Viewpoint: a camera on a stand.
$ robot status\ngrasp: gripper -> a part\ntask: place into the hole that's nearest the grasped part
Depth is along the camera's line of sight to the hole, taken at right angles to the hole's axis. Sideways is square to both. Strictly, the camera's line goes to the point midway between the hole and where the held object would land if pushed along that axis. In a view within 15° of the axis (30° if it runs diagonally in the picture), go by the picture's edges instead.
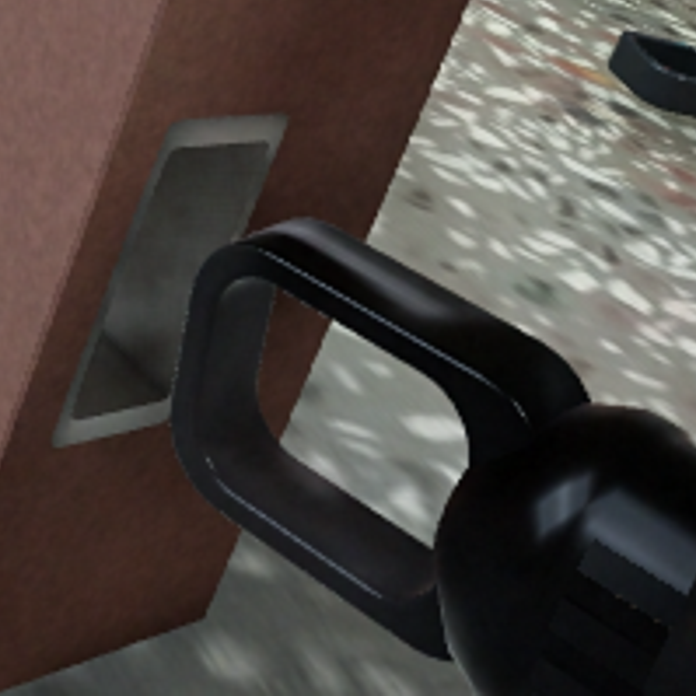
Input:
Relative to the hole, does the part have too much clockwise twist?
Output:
No.
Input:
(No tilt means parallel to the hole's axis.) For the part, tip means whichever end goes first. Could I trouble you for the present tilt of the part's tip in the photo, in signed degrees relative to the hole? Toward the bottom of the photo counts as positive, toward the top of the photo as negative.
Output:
+9°
